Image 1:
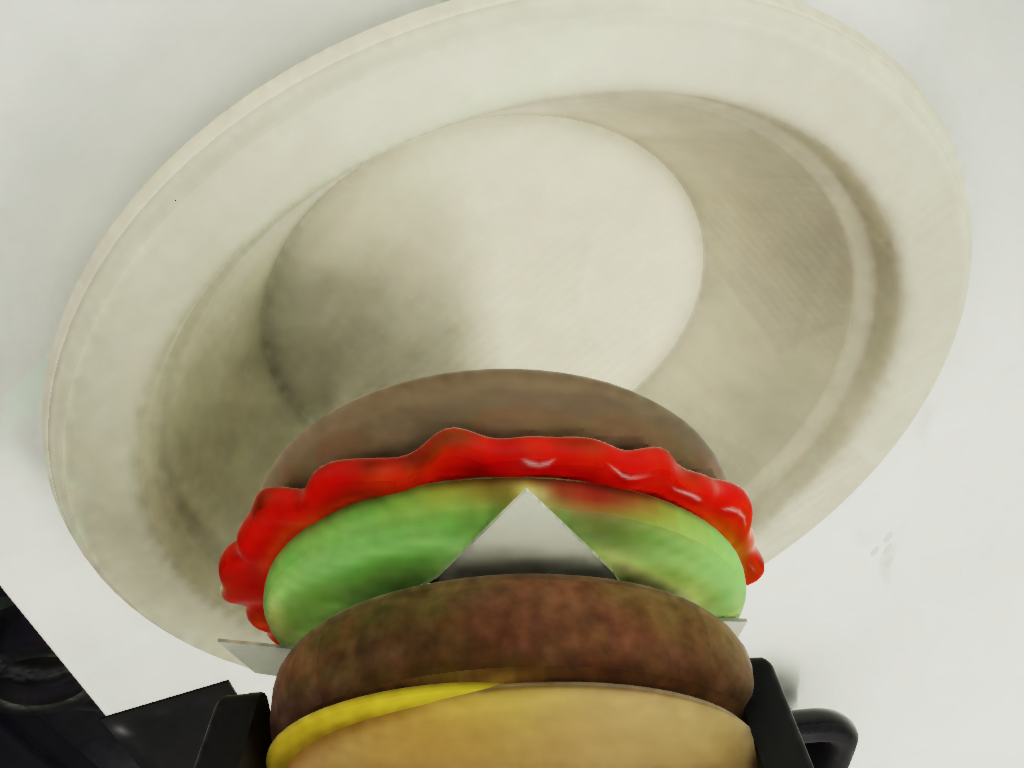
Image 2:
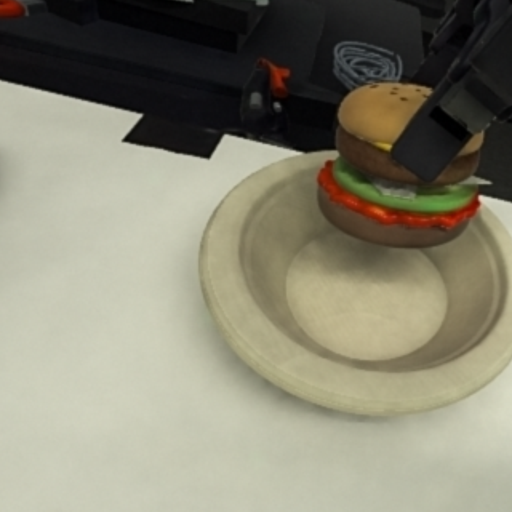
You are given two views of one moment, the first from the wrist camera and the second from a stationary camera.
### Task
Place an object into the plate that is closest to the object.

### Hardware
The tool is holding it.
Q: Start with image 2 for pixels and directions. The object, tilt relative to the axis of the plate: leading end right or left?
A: right
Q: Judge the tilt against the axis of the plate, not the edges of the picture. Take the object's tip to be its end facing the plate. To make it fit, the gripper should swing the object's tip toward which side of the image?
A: Left
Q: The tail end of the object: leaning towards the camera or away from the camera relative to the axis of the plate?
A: away
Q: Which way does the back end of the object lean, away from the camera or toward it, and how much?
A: Away from the camera, 12 degrees.
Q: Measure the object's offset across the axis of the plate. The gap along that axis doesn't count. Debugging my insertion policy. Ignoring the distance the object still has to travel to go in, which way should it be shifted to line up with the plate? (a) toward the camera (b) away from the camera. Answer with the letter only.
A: a
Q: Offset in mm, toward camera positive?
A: -14 mm
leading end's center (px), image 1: [493, 493]
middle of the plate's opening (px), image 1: [555, 434]
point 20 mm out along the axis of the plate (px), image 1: [591, 524]
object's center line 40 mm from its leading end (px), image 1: [501, 739]
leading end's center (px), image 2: [394, 213]
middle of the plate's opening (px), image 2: [386, 245]
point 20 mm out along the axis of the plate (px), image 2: [397, 215]
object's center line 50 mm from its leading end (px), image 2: [409, 116]
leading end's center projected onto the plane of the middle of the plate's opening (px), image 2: [389, 227]
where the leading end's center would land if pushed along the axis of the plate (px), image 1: [479, 450]
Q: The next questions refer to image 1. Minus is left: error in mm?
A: -13 mm
